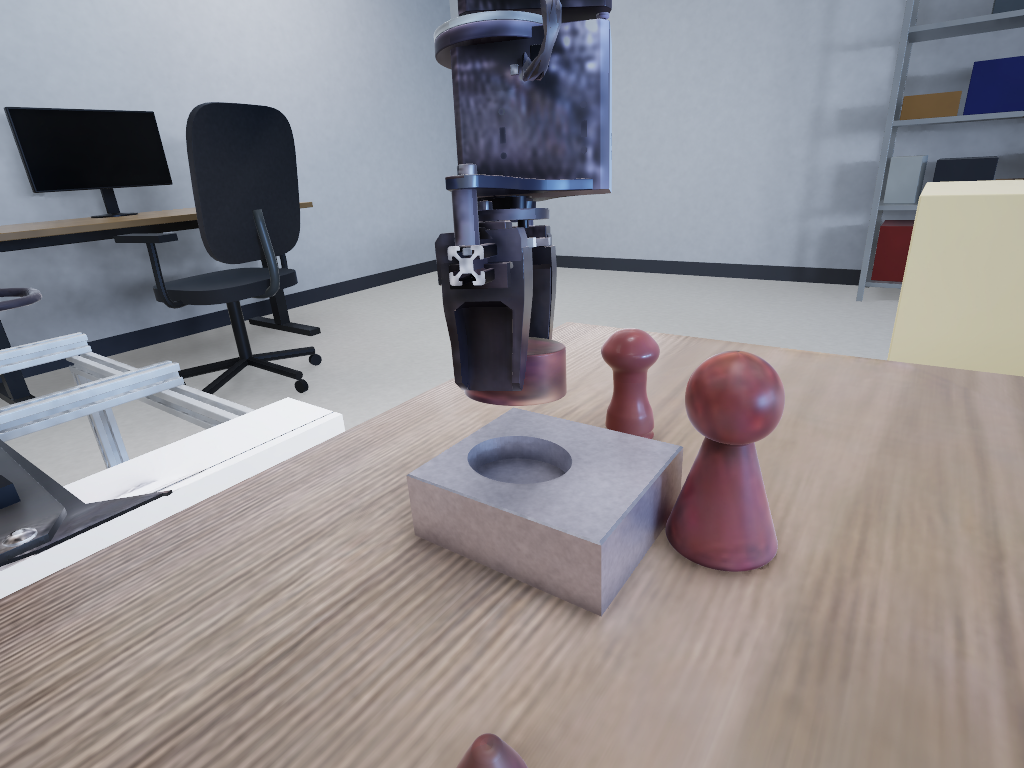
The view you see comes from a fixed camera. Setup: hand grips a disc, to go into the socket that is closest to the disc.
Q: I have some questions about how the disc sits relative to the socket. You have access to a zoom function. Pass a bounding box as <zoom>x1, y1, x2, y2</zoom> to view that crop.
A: <zoom>400, 320, 610, 530</zoom>
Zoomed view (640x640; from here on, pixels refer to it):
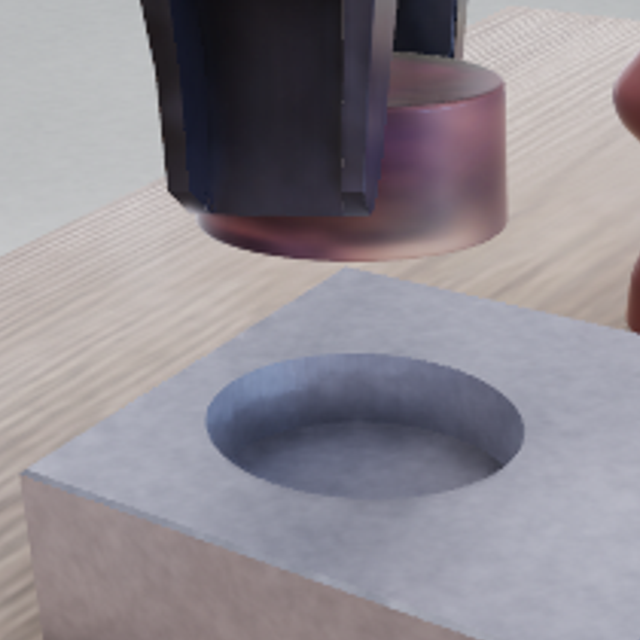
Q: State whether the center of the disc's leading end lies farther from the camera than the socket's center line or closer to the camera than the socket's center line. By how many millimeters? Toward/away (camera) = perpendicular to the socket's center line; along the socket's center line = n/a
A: Farther, 0.2 mm
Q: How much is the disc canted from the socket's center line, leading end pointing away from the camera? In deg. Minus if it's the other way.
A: -6
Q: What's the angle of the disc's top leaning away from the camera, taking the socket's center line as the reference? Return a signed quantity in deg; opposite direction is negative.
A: 6
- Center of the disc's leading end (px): (349, 221)
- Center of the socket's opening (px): (362, 420)
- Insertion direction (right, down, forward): [0.06, 0.93, 0.36]
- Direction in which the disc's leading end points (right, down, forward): [0.03, 0.96, 0.27]
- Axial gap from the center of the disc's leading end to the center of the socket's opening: 27.7 mm
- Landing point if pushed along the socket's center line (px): (361, 419)
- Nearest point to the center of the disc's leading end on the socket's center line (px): (350, 221)
